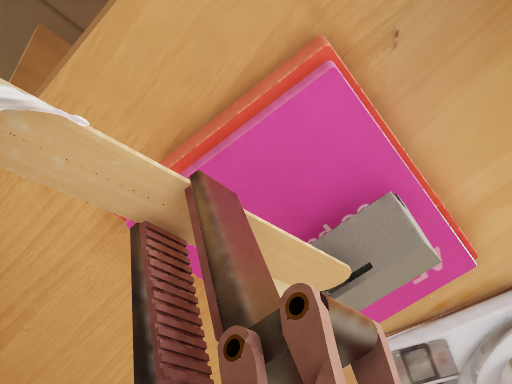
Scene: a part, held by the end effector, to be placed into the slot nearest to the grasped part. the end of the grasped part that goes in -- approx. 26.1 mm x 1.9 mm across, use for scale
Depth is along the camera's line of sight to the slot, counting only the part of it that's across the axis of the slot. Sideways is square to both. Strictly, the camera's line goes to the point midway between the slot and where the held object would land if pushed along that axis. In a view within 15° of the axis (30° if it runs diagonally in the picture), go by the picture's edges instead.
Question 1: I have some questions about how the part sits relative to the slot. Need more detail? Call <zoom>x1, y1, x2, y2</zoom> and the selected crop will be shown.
<zoom>220, 200, 390, 370</zoom>
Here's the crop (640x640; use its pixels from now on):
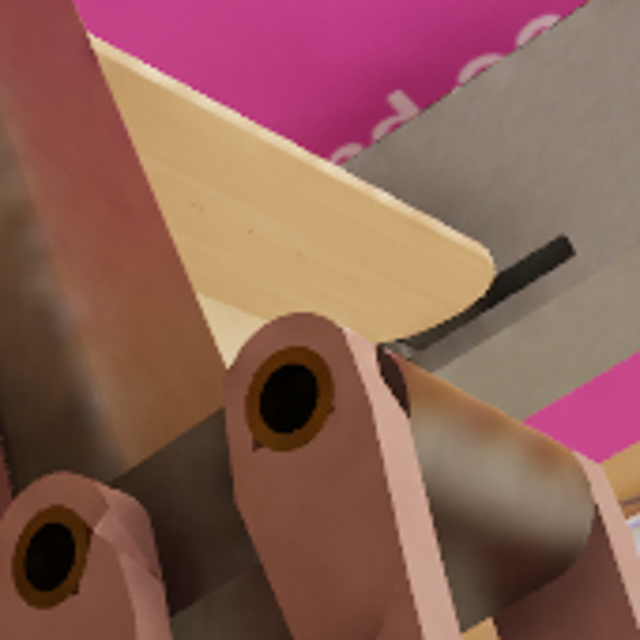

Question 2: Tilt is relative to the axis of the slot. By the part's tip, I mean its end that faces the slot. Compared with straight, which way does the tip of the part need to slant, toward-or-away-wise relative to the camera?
Away from the camera

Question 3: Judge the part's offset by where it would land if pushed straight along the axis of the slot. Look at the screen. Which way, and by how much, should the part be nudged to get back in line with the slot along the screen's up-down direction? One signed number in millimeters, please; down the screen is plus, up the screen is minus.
-5.0 mm

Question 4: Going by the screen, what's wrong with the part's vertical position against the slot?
It's low

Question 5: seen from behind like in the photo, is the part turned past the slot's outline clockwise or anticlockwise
clockwise

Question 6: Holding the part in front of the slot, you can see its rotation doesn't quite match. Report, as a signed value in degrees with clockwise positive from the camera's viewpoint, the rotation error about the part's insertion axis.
+7 degrees

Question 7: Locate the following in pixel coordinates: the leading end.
[443, 316]

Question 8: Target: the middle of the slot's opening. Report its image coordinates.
[484, 297]

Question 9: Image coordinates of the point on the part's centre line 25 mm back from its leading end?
[345, 269]

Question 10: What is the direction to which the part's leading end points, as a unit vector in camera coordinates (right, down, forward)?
[0.60, 0.36, 0.72]

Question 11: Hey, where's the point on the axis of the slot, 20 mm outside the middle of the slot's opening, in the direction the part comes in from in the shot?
[427, 262]

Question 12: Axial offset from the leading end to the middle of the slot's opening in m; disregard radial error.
0.0086 m

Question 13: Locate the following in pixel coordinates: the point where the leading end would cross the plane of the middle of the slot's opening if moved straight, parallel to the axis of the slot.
[467, 330]

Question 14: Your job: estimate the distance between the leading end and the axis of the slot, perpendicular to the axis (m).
0.0050
